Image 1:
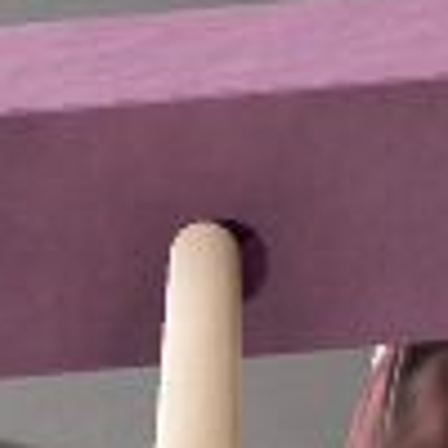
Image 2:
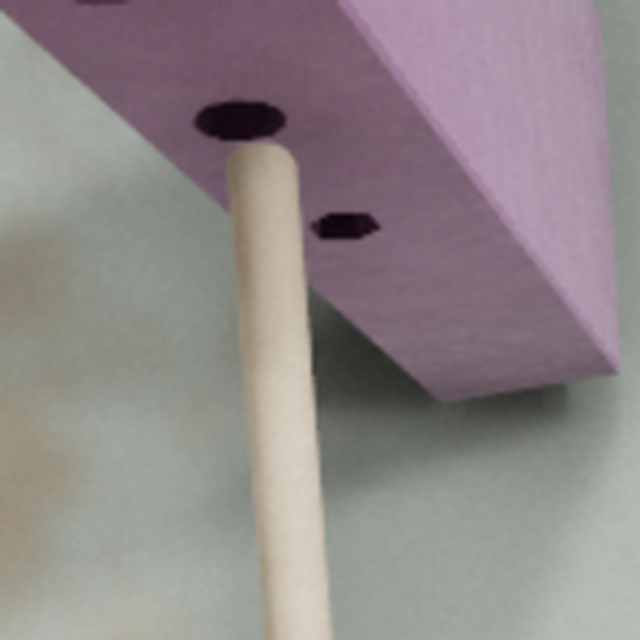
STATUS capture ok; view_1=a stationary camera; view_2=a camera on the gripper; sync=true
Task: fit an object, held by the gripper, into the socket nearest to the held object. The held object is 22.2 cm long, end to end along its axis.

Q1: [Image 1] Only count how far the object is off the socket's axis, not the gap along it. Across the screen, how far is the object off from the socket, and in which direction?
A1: 1.2 mm to the left

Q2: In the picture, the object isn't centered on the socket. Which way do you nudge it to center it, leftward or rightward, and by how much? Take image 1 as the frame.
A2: Rightward, 1.2 mm

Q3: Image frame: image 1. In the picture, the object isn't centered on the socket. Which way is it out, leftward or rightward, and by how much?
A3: Leftward, 1.2 mm

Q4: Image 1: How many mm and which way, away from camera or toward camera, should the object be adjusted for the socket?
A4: 1.4 mm away from the camera.
